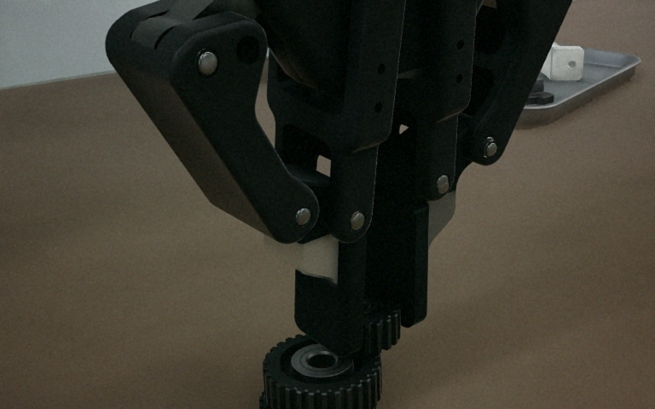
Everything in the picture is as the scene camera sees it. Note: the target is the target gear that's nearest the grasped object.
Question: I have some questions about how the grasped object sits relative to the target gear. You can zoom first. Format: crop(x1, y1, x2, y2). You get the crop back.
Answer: crop(210, 49, 570, 409)
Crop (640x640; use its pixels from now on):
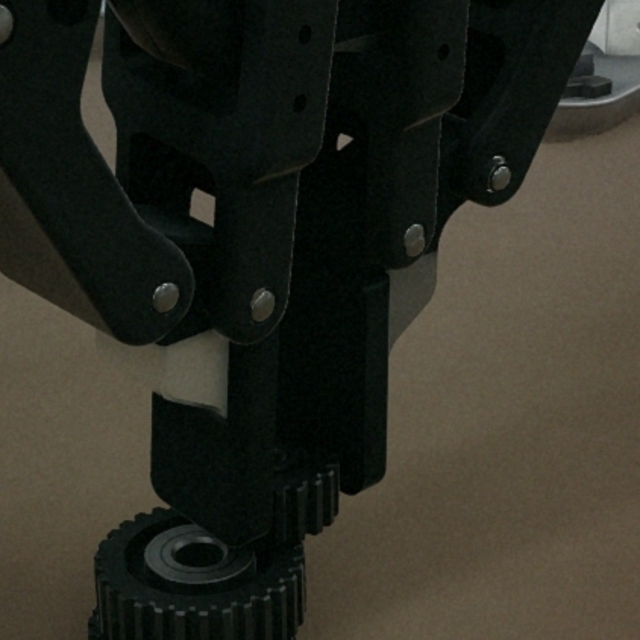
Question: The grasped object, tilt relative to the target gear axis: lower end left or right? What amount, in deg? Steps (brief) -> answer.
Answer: Lower end at [269, 509]
10 mm back along its center line: [268, 454]
If it were straight, that would be at [267, 453]
The difference has a component of 0.4 px right
At about 6.34 px/mm, that's 0.4 / 6.34 = 0.1 mm
Its top leans asin(0.1 / 10) = 1° that way, so its lower end points left
Answer: Left, 1°
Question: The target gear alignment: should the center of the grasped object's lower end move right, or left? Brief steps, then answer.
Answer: Lower end at [269, 509], target gear at [198, 551]
Gap along the axis ≈ 0.5 mm
Pushed straight on, it lands at [269, 512]
Its miss has a component of 71.9 px right
Scale that way ≈ 6.37 px/mm
Offset = 71.9 / 6.37 = 11.3 mm
Answer: Left
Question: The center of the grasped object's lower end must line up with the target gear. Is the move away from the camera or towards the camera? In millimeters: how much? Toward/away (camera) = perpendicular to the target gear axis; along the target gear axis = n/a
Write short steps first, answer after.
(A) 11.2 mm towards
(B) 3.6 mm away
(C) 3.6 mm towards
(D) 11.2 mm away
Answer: Lower end at [269, 509], target gear at [198, 551]
Gap along the axis ≈ 0.5 mm
Pushed straight on, it lands at [269, 512]
Its miss has a component of 37.4 px away from the camera
Scale that way ≈ 3.33 px/mm
Offset = 37.4 / 3.33 = 11.2 mm
Answer: A
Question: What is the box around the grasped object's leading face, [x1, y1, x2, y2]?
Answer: [199, 474, 339, 546]
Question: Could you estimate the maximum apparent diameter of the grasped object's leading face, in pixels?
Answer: 139 px
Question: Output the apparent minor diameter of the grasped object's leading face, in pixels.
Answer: 72 px
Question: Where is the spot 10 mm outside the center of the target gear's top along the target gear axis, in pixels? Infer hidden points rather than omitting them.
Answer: [196, 495]
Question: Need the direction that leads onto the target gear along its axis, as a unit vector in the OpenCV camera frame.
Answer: [0.04, 0.92, 0.38]
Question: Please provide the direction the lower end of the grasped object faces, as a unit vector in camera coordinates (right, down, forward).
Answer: [0.03, 0.92, 0.39]
